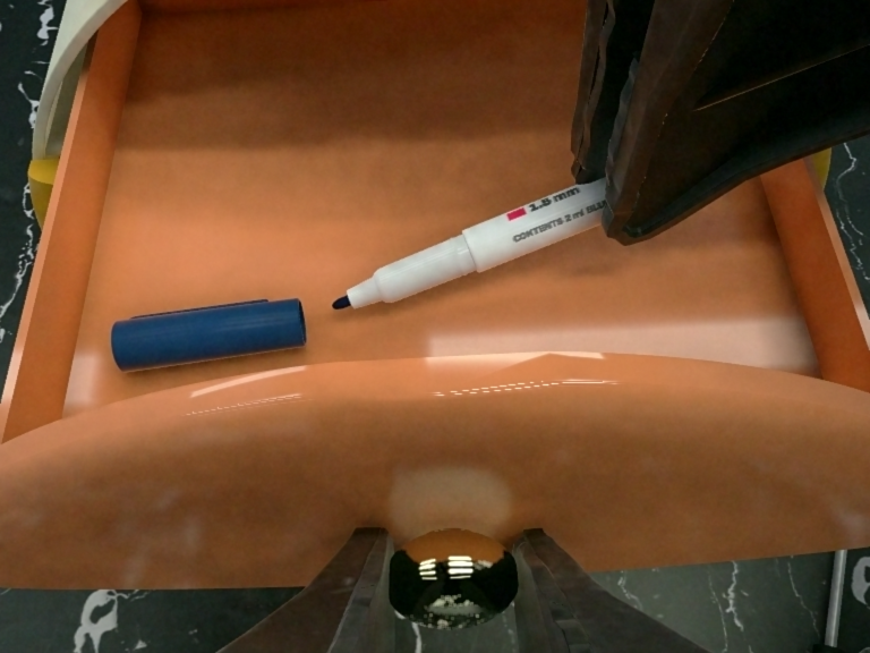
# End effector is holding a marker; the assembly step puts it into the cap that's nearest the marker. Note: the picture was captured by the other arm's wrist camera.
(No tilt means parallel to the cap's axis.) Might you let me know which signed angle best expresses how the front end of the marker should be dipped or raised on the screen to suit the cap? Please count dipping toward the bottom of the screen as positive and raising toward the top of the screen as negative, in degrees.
-14.1°
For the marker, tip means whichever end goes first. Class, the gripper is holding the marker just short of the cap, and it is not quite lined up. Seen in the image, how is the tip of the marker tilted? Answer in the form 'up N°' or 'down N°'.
down 14.1°
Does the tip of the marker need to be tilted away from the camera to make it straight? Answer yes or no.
no
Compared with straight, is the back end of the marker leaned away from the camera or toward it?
Toward the camera
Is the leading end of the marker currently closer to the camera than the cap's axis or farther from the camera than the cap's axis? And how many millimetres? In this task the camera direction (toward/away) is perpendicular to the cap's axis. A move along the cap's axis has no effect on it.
Unclear from this view: somewhere between 9.0 mm closer and 1.0 mm farther. A closer look or another angle would help.
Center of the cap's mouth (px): (302, 322)
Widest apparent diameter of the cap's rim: 44 px
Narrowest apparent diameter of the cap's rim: 5 px
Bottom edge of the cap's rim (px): (305, 343)
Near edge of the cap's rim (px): (300, 322)
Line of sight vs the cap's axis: 83.9°
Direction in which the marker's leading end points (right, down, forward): [-0.93, 0.36, 0.08]
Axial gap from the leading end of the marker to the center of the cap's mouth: 7.3 mm
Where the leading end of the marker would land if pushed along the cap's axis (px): (299, 311)
